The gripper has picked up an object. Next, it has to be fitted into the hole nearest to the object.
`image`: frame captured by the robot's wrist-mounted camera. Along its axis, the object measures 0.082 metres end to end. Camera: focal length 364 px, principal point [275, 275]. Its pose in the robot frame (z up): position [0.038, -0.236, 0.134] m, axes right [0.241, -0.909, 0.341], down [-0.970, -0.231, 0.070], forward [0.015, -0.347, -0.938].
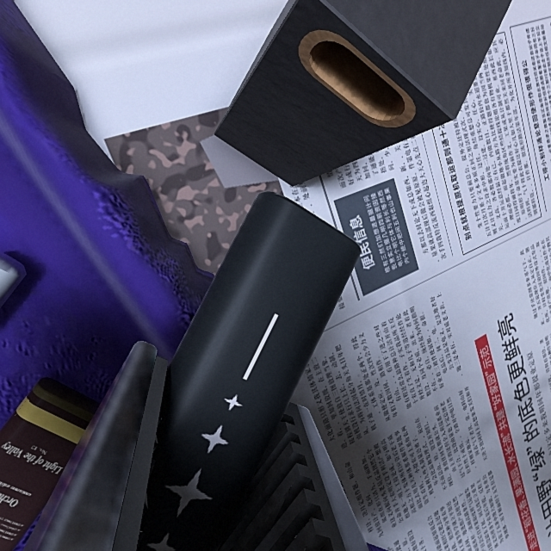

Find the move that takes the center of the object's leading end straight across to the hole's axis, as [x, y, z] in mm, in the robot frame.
[0.5, 2.1, -6.0]
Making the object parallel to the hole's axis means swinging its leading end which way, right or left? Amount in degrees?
0°
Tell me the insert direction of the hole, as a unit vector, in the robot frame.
[0.97, -0.24, 0.00]
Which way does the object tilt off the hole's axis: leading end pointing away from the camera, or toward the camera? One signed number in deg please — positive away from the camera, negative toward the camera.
0
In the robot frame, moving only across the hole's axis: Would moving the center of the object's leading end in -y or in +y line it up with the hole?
+y
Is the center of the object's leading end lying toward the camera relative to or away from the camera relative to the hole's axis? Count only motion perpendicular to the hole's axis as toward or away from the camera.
toward
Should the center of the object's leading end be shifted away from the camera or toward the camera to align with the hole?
away
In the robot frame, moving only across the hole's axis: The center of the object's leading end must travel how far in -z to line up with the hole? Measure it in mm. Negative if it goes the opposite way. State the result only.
6.0
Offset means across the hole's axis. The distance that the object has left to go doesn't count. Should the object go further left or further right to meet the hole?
left
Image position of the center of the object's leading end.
[311, 222]
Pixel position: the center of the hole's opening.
[357, 84]
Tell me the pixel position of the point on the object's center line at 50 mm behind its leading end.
[176, 493]
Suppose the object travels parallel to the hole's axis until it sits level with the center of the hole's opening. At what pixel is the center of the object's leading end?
[384, 78]
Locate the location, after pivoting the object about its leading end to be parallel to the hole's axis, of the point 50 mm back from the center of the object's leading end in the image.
[174, 493]
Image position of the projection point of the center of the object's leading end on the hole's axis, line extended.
[288, 218]
